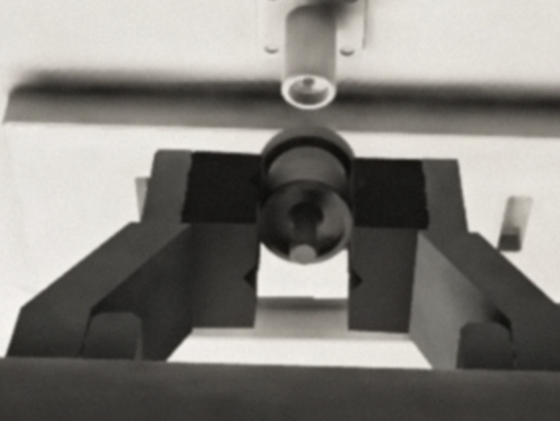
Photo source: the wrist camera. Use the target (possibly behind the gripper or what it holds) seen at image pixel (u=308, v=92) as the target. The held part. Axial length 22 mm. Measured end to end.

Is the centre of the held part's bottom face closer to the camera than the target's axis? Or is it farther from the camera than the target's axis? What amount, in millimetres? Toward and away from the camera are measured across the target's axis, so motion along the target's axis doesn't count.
farther, 2 mm
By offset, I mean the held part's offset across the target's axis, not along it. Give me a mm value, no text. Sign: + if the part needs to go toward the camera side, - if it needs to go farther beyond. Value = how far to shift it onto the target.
2
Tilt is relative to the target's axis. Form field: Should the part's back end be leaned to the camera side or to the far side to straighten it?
The back end should be leaned 21.7° to the far side.
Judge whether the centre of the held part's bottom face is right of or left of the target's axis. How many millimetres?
0 mm
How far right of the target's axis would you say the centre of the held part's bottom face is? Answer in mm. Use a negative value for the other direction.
0
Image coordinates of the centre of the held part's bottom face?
(307, 167)
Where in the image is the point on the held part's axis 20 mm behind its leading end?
(304, 245)
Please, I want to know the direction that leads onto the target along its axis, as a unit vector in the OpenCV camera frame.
[-0.01, -0.67, 0.74]
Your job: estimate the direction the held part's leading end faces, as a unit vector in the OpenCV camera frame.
[-0.02, -0.35, 0.94]
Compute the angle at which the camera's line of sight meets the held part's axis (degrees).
30.3°
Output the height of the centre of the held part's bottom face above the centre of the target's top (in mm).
13 mm
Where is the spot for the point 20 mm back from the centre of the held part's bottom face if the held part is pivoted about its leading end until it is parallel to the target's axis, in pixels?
(304, 286)
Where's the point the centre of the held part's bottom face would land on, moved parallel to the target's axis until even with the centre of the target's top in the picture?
(309, 98)
